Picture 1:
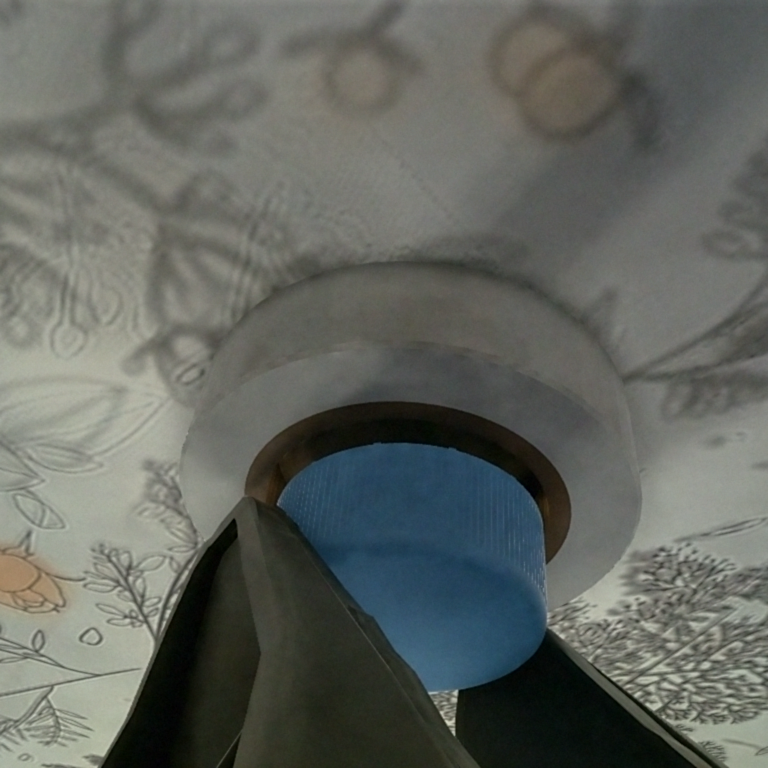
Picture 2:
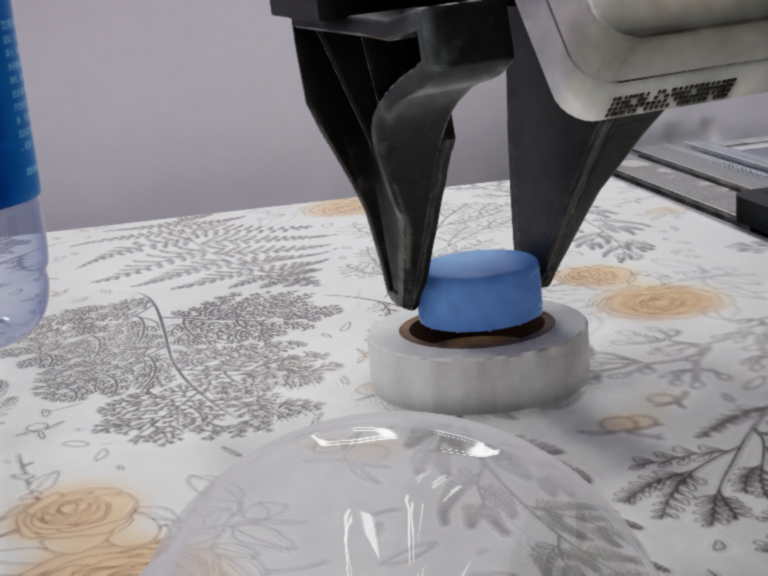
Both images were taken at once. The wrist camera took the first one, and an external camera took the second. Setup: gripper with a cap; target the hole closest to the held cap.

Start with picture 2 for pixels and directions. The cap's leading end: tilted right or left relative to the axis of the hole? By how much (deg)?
Right, 1°
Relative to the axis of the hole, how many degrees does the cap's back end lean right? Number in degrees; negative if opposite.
-1
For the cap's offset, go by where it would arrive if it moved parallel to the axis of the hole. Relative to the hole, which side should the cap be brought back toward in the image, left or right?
Left
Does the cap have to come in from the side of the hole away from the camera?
No
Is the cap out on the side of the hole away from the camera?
No
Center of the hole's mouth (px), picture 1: x=405, y=516
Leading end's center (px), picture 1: x=407, y=528
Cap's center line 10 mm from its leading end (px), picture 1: x=403, y=600
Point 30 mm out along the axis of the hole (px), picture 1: x=385, y=752
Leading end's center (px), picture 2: x=481, y=314
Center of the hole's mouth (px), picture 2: x=476, y=325
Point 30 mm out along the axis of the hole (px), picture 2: x=469, y=213
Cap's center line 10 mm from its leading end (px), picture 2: x=477, y=277
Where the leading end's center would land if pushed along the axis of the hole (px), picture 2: x=481, y=326
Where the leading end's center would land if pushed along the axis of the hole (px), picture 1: x=409, y=506
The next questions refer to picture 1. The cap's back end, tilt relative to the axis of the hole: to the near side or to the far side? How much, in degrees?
Far side, 1°
